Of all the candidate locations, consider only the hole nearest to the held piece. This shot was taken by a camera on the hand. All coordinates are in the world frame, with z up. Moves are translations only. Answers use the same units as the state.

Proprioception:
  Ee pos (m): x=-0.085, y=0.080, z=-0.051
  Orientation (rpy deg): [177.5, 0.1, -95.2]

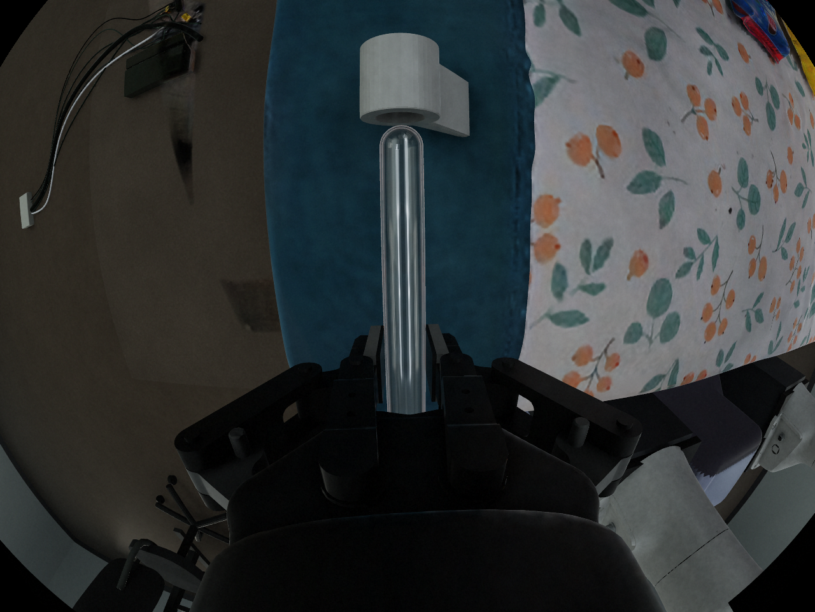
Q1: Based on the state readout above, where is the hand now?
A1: x=-0.085, y=0.080, z=-0.051
